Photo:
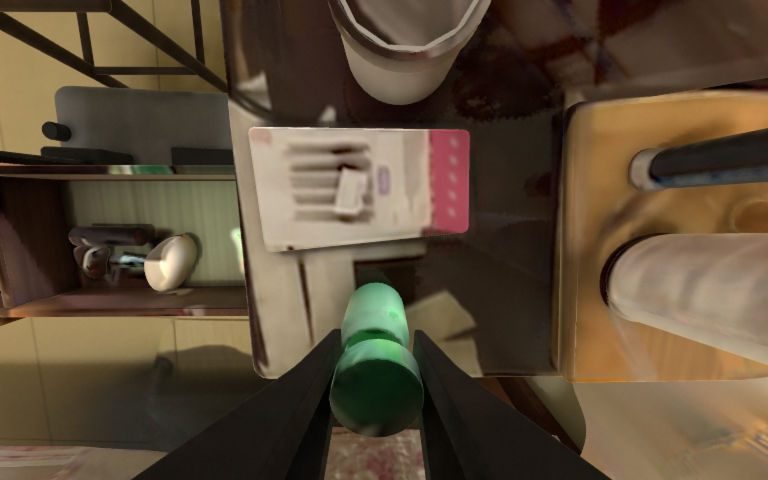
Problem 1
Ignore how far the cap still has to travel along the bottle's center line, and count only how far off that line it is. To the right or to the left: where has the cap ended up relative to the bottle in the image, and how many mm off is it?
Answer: To the right, 1.6 mm
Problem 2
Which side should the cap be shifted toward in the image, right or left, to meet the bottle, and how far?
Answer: Left, 1.6 mm
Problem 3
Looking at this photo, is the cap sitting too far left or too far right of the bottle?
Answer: It's sitting too far right.
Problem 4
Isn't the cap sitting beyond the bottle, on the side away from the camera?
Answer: Yes
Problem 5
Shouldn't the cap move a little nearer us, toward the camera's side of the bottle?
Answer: Yes
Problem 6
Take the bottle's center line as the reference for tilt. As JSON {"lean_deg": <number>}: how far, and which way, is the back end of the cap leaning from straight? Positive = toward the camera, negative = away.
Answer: {"lean_deg": -5}
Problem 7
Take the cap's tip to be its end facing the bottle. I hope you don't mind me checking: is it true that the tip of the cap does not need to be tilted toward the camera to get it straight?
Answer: Yes
